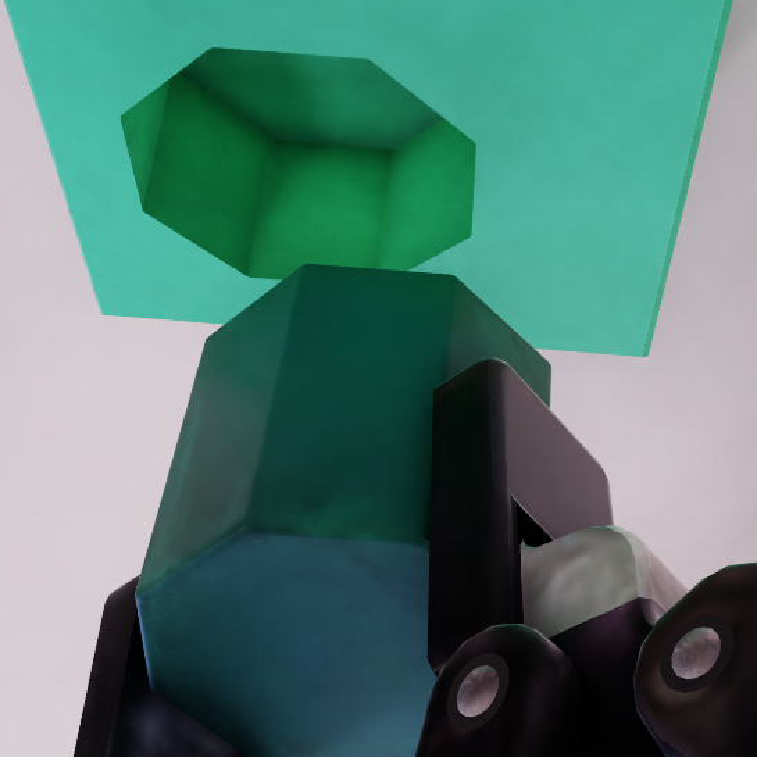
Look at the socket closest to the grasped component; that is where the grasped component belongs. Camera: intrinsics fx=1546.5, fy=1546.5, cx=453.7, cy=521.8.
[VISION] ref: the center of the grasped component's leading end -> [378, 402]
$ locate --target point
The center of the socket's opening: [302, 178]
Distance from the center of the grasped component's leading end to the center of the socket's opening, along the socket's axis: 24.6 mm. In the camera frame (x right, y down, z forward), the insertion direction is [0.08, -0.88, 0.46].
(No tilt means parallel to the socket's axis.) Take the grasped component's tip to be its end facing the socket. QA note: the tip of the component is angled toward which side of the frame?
Right

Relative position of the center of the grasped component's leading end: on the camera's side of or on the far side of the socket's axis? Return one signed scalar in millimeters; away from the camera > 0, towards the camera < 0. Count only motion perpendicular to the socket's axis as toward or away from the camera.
+7.3

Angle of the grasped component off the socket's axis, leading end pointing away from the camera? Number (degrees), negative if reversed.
+16

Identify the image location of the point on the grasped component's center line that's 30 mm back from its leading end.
[348, 598]

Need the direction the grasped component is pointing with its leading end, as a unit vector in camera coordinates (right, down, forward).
[0.07, -0.72, 0.69]

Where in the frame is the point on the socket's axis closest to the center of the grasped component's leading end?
[274, 352]

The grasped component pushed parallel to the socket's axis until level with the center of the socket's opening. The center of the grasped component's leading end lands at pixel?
[398, 232]
